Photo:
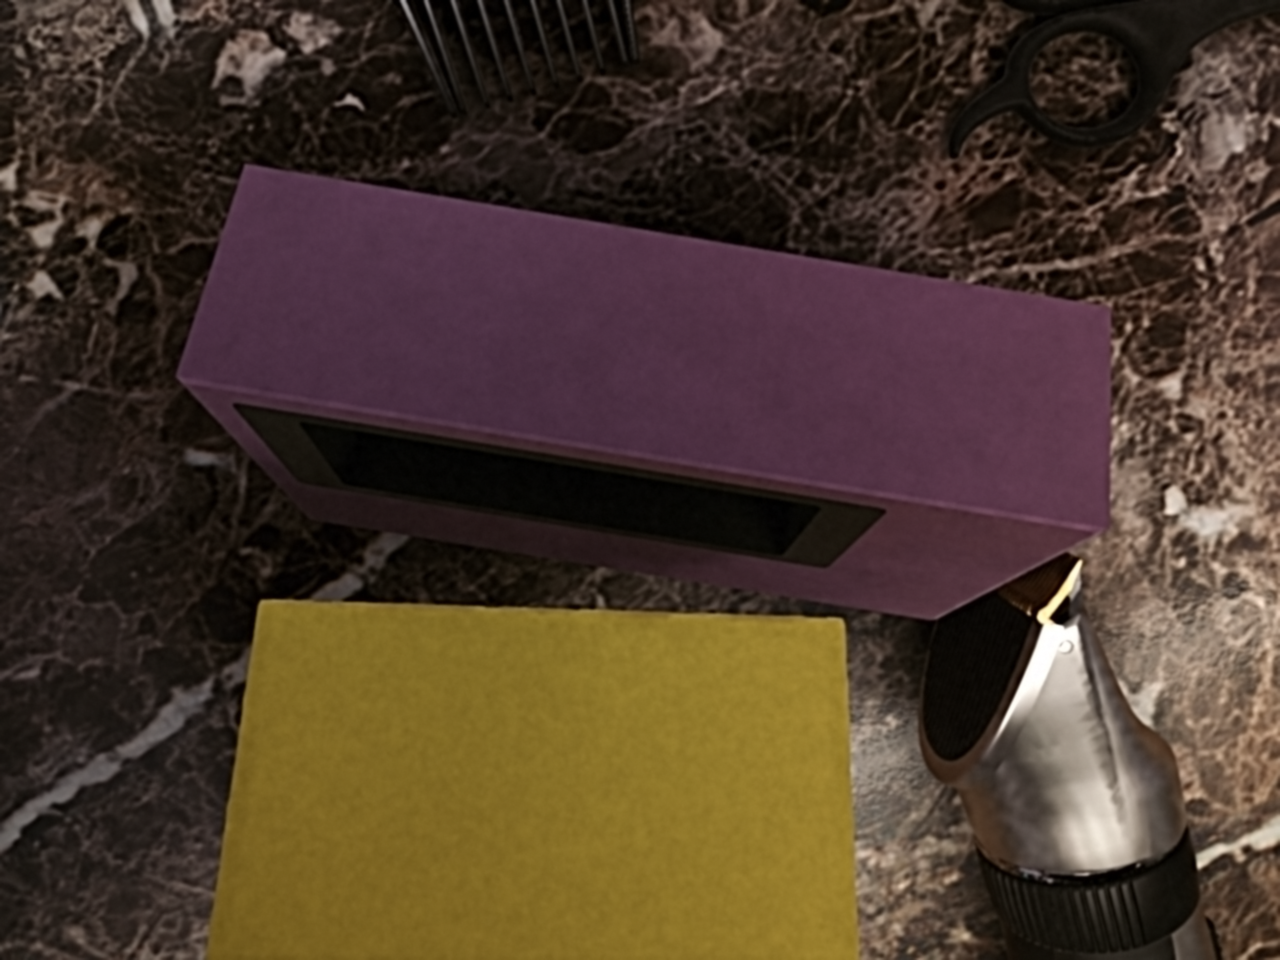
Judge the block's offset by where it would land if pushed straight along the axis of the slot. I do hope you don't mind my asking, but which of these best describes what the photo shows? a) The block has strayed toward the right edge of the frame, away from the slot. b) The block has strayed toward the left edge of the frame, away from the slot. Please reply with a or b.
a
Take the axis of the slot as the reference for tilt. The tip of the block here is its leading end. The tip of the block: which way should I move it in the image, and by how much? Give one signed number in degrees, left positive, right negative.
-7°
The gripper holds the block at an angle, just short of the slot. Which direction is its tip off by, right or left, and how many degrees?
Left, 7 degrees
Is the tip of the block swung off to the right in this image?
No.
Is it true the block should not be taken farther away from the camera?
No
